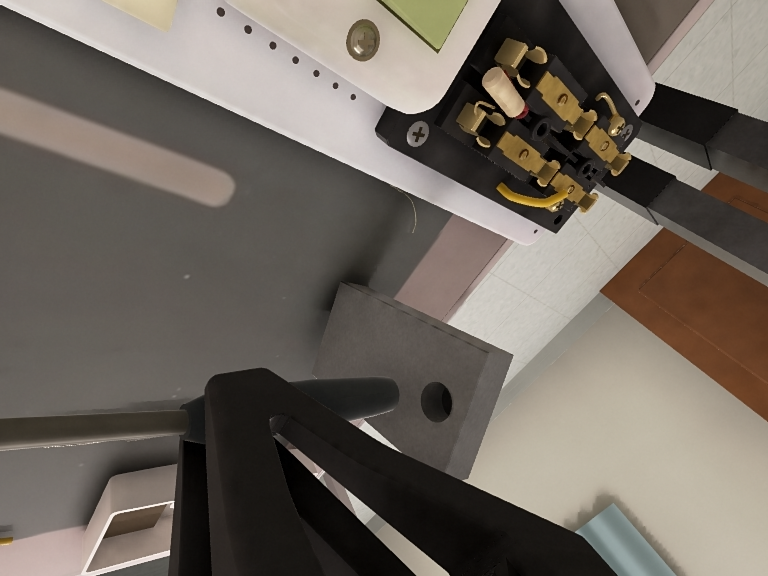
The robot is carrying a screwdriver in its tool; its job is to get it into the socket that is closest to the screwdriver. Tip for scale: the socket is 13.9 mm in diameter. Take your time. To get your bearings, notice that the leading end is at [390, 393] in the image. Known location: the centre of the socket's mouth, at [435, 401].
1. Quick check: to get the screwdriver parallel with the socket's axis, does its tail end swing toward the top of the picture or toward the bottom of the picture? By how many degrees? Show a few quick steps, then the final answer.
Leading end at [390, 393]
50 mm back along its center line: [248, 410]
If it were straight, that would be at [242, 398]
The difference has a component of 12.6 px toward the bottom of the picture
At about 4.5 px/mm, that's 12.6 / 4.5 = 2.8 mm
Its tail end leans asin(2.8 / 50) = 3° that way, so its leading end points toward the top of the picture
Answer: 3° up
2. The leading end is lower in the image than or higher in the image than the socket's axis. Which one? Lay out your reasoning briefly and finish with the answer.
Leading end at [390, 393], socket at [435, 401]
Gap along the axis ≈ 20.8 mm
Pushed straight in, it lands at [430, 392]
Its miss has a component of 9.7 px toward the top of the picture
Scale that way ≈ 2.92 px/mm
Offset = 9.7 / 2.92 = 3.3 mm
Answer: Higher
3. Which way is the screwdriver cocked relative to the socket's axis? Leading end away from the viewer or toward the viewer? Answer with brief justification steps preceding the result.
If it were straight, the screwdriver would be seen about 44° from end-on
It's seen about 41° from end-on
Its tail end leans 44 - 41 = 3° toward the viewer, so its leading end points away from the viewer
Answer: Away
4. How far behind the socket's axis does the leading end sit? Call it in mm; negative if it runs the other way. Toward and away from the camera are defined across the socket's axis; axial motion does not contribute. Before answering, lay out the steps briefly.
Leading end at [390, 393], socket at [435, 401]
Gap along the axis ≈ 20.8 mm
Pushed straight in, it lands at [430, 392]
Its miss has a component of 4.3 px away from the viewer
Scale that way ≈ 2.22 px/mm
Offset = 4.3 / 2.22 = 1.9 mm
Answer: 1.9
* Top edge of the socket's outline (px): [434, 381]
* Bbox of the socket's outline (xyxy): [420, 381, 452, 422]
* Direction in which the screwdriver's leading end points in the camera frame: [0.66, 0.12, 0.74]
